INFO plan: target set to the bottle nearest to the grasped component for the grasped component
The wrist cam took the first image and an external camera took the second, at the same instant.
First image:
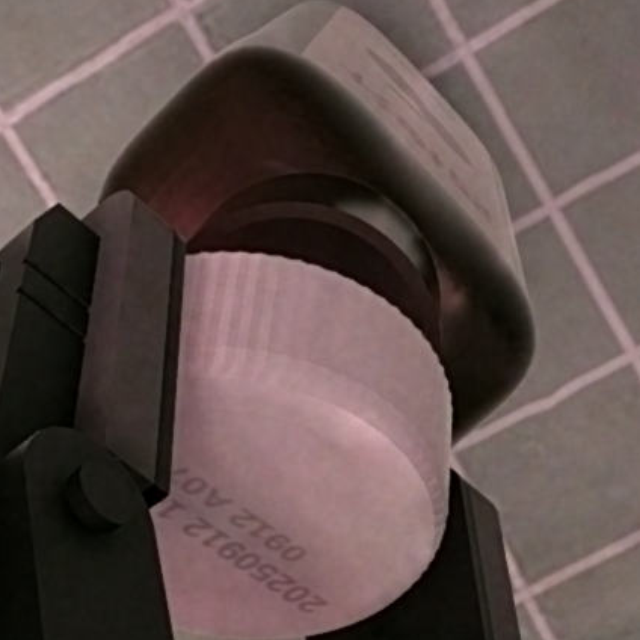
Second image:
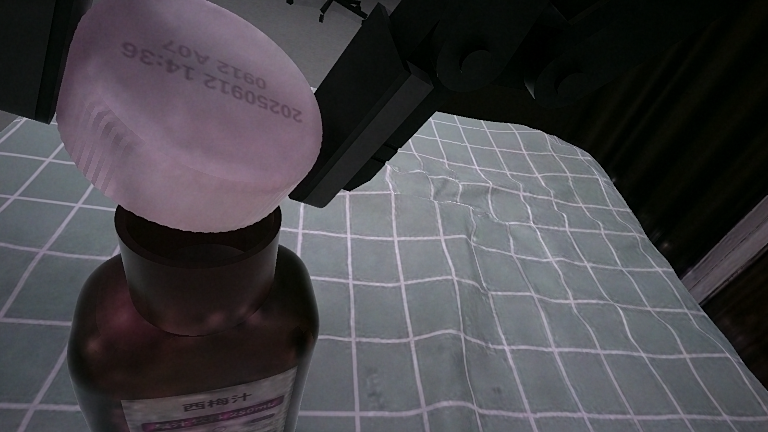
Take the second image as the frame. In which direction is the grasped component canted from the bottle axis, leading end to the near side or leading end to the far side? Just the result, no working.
far side
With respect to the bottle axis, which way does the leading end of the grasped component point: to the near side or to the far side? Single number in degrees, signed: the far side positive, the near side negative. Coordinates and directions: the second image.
+20
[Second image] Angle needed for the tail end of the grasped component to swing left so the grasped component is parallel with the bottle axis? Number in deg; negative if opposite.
+19
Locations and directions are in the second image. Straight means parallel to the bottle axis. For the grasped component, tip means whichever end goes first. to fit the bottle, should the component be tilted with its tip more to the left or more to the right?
right
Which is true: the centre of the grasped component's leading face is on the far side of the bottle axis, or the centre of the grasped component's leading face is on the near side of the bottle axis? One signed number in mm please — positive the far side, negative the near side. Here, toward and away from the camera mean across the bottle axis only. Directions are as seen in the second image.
-1.8
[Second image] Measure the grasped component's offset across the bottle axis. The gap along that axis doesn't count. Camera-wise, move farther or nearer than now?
Farther
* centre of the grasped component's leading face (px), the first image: (248, 405)
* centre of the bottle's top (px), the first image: (292, 350)
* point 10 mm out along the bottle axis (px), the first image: (283, 375)
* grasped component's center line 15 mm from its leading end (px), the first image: (232, 517)
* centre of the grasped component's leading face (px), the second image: (191, 135)
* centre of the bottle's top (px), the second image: (203, 212)
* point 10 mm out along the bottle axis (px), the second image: (203, 176)
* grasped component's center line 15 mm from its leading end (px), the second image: (221, 84)
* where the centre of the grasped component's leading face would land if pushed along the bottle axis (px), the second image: (195, 217)
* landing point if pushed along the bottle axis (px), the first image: (269, 349)
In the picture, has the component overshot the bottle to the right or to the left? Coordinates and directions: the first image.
It has overshot to the left.
